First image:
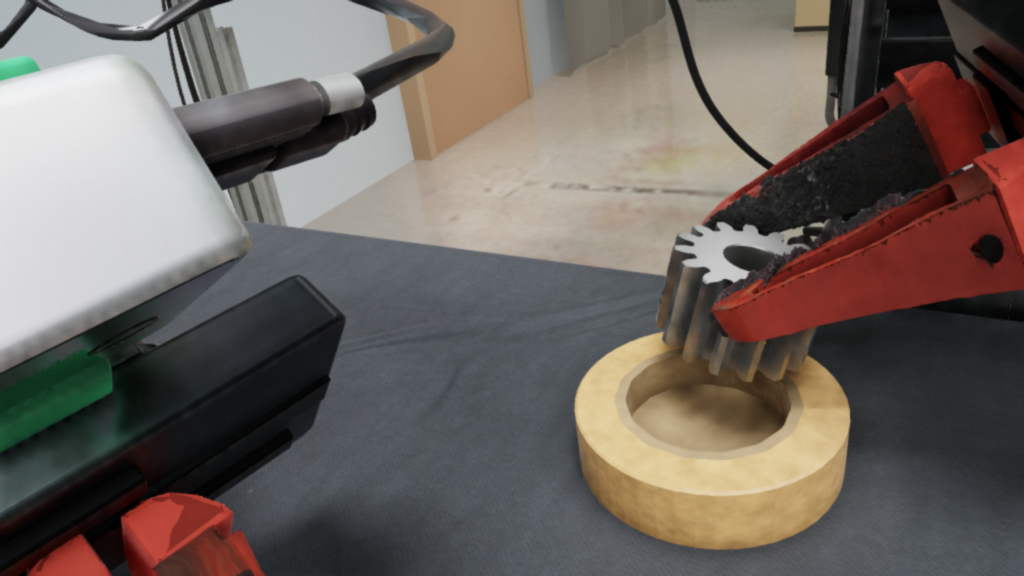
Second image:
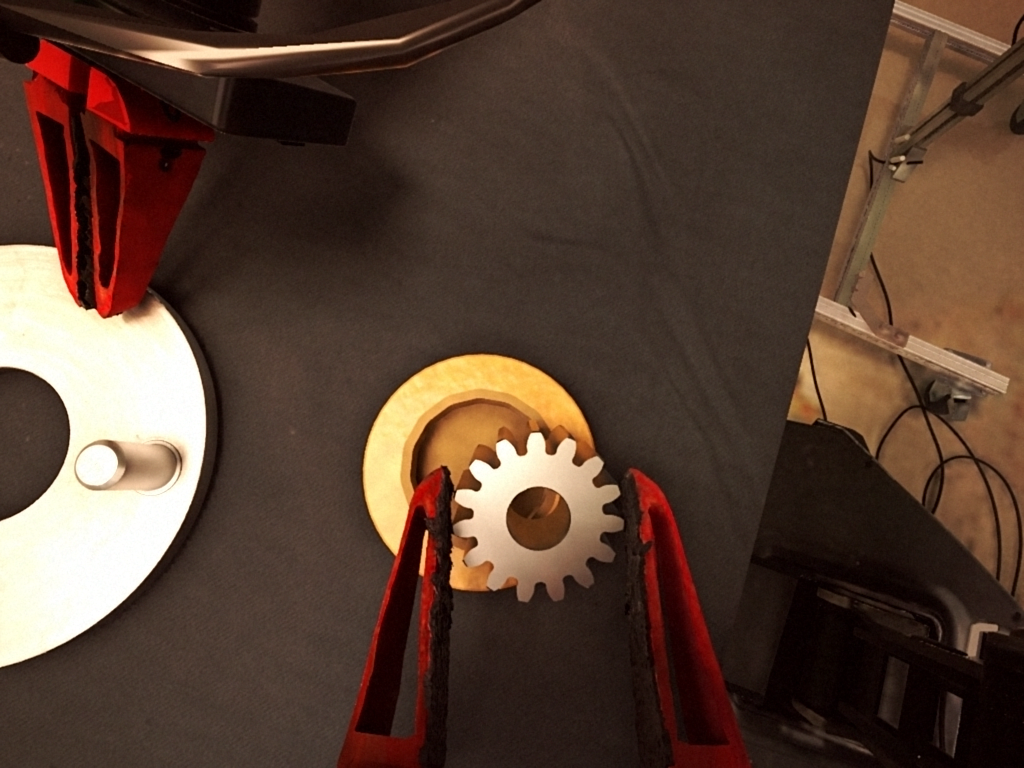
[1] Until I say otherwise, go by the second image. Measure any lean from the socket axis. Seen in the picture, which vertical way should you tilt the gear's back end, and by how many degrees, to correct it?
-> Up, 13°
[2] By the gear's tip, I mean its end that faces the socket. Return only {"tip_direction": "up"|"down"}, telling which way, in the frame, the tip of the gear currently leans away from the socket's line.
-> {"tip_direction": "up"}
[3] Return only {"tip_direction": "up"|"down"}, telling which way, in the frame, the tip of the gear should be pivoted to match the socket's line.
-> {"tip_direction": "down"}
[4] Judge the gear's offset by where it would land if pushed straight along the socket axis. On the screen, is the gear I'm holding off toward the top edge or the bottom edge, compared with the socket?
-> bottom
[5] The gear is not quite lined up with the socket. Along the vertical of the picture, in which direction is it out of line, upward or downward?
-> Downward
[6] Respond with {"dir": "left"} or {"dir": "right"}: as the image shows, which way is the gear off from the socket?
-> {"dir": "right"}
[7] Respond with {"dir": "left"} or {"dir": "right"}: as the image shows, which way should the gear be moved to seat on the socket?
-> {"dir": "left"}
